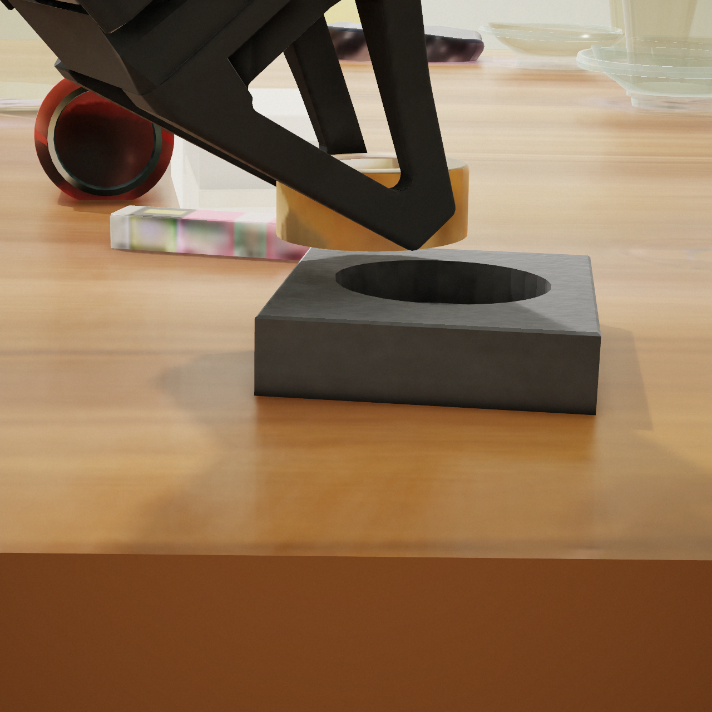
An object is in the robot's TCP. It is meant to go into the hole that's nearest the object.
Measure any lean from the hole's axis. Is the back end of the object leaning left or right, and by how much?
Left, 2°

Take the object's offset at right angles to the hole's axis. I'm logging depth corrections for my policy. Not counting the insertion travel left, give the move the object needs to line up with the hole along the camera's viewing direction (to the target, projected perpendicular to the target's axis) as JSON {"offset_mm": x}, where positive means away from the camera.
{"offset_mm": -11.4}

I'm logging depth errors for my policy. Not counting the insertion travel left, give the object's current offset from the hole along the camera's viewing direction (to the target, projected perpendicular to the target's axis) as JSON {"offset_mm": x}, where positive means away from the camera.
{"offset_mm": 11.4}

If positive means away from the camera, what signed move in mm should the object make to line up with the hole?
-11.4 mm

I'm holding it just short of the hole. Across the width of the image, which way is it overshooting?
To the left.

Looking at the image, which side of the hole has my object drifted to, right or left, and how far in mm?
Left, 17.3 mm

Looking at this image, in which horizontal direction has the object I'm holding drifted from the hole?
To the left.
